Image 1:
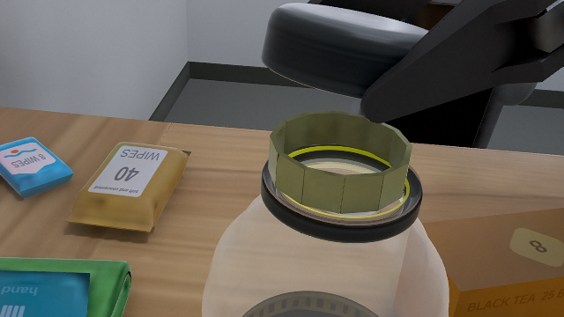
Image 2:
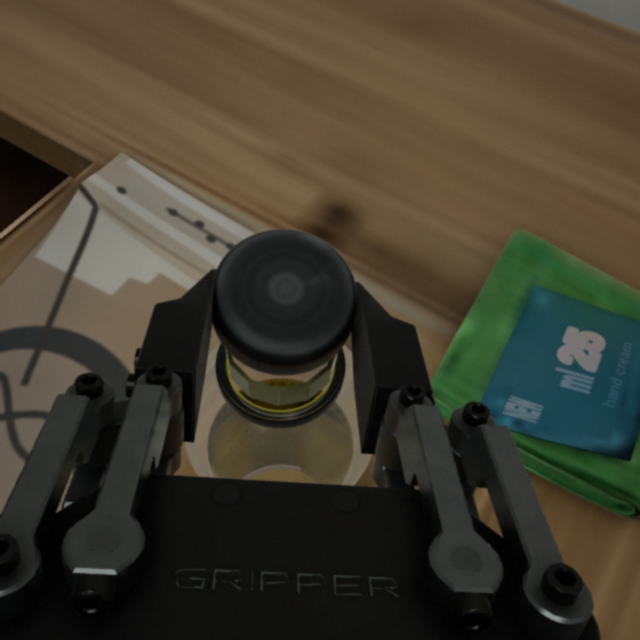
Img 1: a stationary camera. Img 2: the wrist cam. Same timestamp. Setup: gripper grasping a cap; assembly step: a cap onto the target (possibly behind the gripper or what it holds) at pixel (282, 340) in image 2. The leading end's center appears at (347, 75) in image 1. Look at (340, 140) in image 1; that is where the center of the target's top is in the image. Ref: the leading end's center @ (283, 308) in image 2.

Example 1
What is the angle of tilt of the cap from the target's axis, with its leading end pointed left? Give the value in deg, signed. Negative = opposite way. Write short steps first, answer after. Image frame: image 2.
Leading end at (283, 308)
10 mm back along its center line: (285, 293)
If it were straight, that would be at (283, 288)
The difference has a component of 2.1 px right
At about 3.66 px/mm, that's 2.1 / 3.66 = 0.6 mm
Its upper end leans asin(0.6 / 10) = 3° that way, so its leading end points left
So: 3
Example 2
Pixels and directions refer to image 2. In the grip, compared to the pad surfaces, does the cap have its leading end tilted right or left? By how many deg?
0°
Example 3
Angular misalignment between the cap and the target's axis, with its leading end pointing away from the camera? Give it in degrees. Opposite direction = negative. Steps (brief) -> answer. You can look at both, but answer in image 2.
Leading end at (283, 308)
10 mm back along its center line: (285, 293)
If it were straight, that would be at (283, 288)
The difference has a component of 5.3 px closer to the camera
At about 2.99 px/mm, that's 5.3 / 2.99 = 1.8 mm
Its upper end leans asin(1.8 / 10) = 10° that way, so its leading end points farther from the camera
So: 10
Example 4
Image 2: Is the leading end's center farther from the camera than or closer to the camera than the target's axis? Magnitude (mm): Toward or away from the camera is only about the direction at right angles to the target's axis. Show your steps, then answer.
Image 2: leading end at (283, 308), target at (282, 340)
Image 1: leading end at (347, 75), target at (340, 140)
Let g be the gap along the axis, d the offset away from image 2's camera, and s the offset to the right in image 2
s ≈ 0.1 mm
In image 2 it looks 9.1 mm out along the axis: 0.52 g + 0.86 d = 9.1
In image 1 it looks 15.0 mm out along the axis: 0.89 g - 0.28 d + 0.36 s = 15.0
Solving: g = 16.9 mm, d = 0.3 mm
So: farther, 0.3 mm
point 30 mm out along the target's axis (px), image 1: (356, 20)
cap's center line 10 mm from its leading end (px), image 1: (357, 32)
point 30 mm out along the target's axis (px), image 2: (282, 282)
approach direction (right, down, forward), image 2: [-0.05, 0.54, 0.84]
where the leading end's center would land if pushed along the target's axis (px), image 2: (282, 338)
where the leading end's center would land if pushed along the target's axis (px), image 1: (339, 140)
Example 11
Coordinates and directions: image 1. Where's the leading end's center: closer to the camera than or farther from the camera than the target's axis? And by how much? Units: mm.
closer, 0.1 mm
